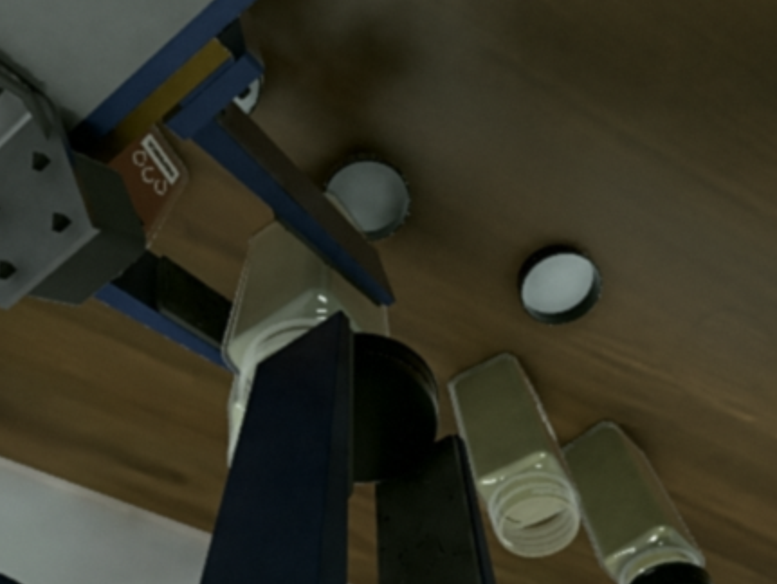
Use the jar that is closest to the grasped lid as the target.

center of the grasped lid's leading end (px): (359, 395)
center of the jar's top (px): (305, 403)
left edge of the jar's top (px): (238, 403)
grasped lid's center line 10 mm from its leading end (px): (358, 421)
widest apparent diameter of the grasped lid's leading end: 158 px
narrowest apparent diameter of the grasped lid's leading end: 121 px
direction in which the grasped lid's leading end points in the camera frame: [0.02, -0.51, 0.86]
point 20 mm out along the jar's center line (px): (301, 453)
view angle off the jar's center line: 37°
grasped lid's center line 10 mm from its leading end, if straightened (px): (360, 419)
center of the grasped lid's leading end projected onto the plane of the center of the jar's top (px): (358, 383)
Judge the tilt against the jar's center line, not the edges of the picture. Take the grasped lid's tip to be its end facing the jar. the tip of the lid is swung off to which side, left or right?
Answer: right
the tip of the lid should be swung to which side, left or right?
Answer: left
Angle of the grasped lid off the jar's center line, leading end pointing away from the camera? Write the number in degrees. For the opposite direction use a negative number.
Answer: -5
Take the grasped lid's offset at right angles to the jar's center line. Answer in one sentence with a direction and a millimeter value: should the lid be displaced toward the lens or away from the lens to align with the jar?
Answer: It should be displaced 6.7 mm away from the lens.
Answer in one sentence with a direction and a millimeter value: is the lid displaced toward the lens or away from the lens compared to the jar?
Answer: It is displaced 6.7 mm toward the lens.
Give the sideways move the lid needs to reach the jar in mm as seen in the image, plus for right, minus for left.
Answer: -14.3 mm
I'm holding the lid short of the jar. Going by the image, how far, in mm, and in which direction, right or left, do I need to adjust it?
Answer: 14.3 mm, left
